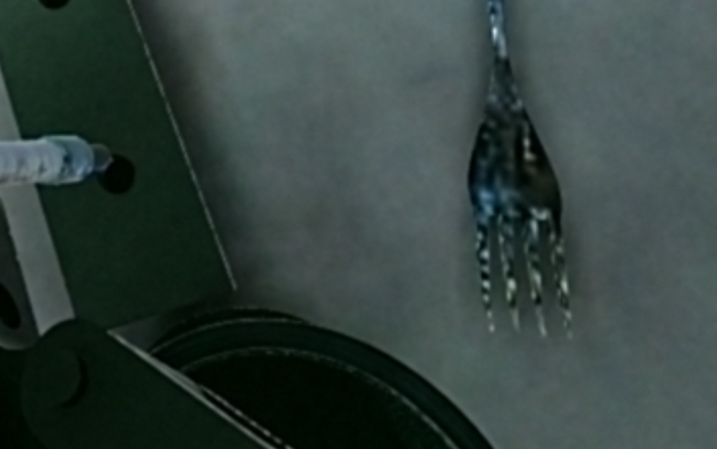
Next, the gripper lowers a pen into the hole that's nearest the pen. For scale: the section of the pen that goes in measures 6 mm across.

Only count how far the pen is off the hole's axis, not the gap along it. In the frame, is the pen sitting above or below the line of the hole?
Above

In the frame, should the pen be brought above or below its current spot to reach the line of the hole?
Below

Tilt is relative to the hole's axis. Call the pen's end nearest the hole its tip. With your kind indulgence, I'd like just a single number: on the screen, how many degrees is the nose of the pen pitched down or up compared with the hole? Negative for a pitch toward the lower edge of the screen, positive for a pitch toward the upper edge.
+5°

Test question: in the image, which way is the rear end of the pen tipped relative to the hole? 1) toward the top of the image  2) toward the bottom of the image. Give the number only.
2

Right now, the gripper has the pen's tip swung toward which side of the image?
Right

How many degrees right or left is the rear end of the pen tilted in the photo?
13° left.

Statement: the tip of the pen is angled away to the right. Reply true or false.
true
